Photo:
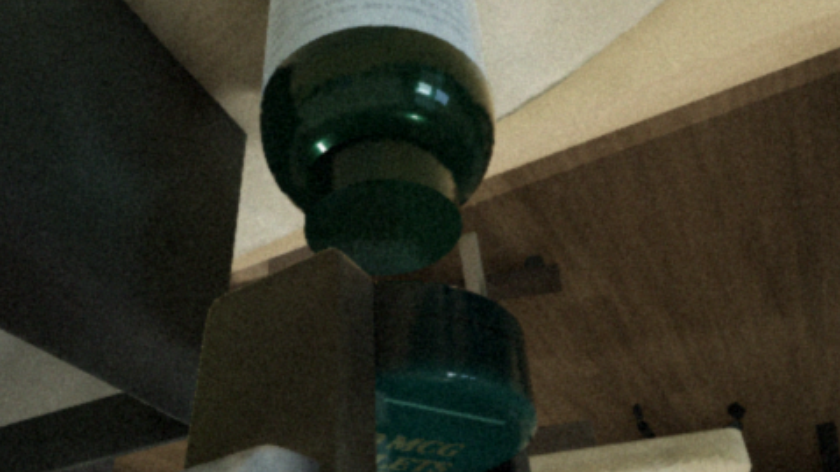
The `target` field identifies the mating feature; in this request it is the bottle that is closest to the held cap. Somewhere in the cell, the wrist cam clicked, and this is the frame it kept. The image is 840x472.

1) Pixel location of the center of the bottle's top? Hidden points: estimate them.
(383, 231)

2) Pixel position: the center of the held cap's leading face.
(390, 353)

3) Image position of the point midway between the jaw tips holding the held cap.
(382, 349)

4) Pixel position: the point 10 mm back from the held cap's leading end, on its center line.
(393, 417)

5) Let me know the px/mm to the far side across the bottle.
3.1

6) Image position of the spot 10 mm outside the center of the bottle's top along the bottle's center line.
(385, 274)

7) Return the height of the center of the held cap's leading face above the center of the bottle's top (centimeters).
3.42 cm

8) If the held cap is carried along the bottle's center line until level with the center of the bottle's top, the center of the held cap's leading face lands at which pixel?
(382, 180)

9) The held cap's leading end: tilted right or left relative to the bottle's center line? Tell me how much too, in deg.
0°

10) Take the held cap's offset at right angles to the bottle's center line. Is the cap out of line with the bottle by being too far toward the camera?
Yes

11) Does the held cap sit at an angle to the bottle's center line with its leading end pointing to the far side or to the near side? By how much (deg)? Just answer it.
far side, 1°
